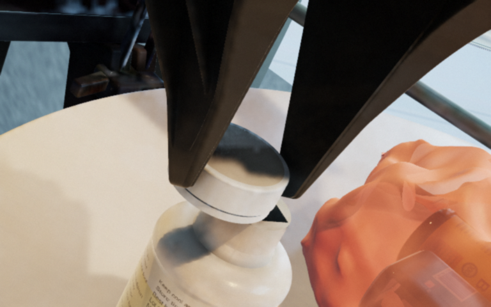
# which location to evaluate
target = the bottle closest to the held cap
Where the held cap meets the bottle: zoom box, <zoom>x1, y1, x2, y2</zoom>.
<zoom>90, 27, 370, 307</zoom>
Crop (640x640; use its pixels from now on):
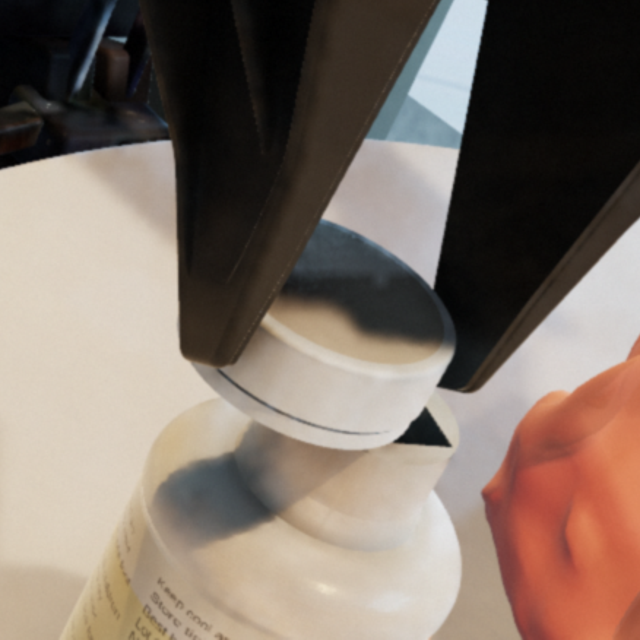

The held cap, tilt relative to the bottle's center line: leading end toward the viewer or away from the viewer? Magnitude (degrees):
1 deg away

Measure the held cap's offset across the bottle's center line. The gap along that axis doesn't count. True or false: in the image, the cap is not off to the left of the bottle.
False

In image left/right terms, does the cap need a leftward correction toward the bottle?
No

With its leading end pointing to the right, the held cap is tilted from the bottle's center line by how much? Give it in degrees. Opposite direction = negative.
0

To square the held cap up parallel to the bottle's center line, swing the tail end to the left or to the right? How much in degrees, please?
0 deg

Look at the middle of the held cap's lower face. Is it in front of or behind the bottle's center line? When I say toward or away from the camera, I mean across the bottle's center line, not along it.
In front

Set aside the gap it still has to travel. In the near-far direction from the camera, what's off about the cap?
It's too near the camera.

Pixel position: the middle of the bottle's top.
(372, 399)

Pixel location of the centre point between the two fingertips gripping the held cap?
(340, 376)

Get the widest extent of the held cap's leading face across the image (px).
256

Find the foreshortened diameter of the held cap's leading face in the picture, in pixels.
132

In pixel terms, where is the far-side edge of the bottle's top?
(392, 358)

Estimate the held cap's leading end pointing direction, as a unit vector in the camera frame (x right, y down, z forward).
[-0.41, 0.78, 0.47]

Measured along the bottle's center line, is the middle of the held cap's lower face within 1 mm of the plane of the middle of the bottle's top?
No

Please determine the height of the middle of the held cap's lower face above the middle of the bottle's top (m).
0.0085

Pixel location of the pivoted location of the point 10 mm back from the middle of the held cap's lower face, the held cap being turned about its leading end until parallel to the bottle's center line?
(324, 309)

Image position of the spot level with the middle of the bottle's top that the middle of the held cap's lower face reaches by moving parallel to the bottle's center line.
(274, 406)

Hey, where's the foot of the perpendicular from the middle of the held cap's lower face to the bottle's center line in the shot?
(395, 358)
